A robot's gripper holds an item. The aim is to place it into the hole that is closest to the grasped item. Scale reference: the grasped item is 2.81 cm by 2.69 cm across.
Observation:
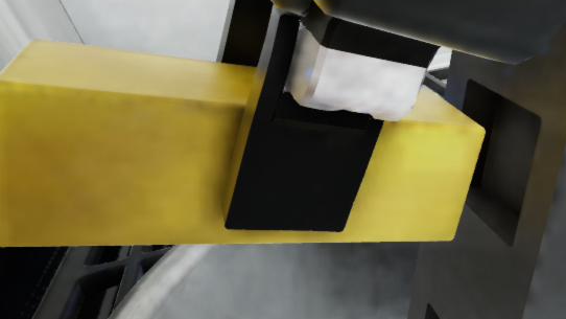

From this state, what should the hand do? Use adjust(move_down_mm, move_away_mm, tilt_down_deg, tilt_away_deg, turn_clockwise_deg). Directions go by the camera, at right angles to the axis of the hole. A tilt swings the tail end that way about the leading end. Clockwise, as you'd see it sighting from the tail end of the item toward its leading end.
adjust(-0.5, -0.2, 4, 3, -2)

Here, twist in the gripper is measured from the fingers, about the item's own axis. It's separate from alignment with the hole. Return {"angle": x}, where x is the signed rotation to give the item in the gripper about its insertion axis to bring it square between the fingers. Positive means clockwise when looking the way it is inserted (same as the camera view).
{"angle": 5.8}

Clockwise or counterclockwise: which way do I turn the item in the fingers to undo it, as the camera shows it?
clockwise
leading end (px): [441, 160]
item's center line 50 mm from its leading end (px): [217, 146]
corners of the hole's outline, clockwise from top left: [467, 77], [542, 117], [512, 249], [448, 186]
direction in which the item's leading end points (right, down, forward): [0.90, 0.08, 0.44]
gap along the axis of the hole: 13 mm
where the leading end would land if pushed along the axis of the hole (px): [488, 159]
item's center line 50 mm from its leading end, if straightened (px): [215, 166]
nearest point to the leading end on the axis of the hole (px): [442, 158]
